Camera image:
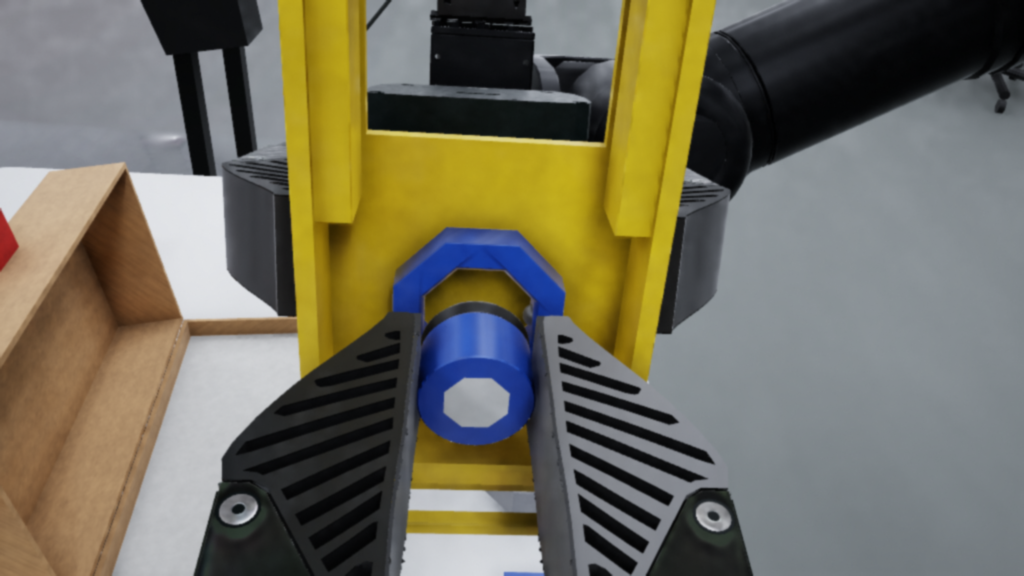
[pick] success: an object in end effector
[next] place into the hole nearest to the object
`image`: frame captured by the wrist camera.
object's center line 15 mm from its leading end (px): (475, 387)
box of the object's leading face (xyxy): [423, 297, 525, 378]
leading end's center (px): (474, 339)
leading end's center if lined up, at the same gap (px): (478, 338)
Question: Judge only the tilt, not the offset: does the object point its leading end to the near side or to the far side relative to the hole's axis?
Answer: near side
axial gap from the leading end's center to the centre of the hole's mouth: 6.8 mm
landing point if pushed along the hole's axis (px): (474, 322)
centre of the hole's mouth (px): (477, 321)
